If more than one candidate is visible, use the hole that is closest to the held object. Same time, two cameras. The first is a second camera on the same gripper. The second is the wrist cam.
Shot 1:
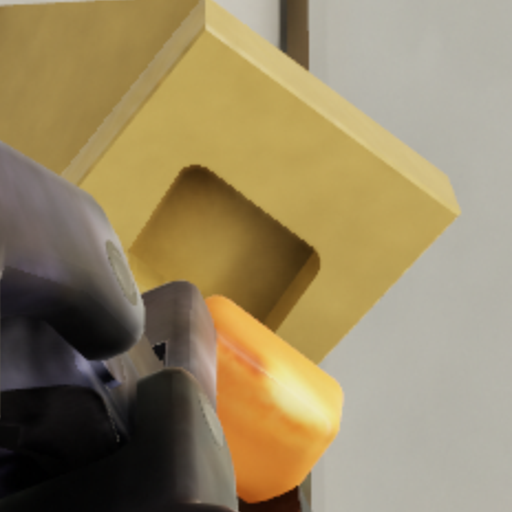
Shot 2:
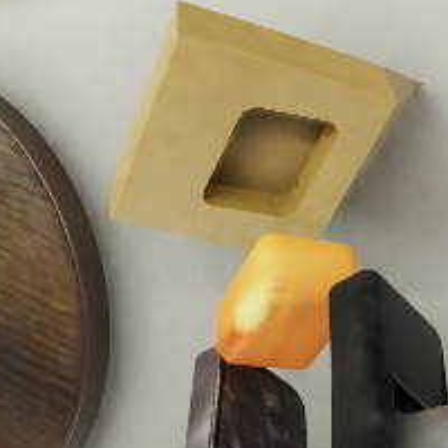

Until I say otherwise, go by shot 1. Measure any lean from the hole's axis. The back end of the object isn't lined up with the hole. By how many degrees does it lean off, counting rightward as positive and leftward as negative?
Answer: -4°
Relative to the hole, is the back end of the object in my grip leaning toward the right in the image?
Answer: No
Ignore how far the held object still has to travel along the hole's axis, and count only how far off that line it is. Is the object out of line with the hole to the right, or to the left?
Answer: right
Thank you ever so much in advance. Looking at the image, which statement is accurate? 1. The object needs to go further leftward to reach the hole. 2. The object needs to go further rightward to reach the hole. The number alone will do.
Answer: 1
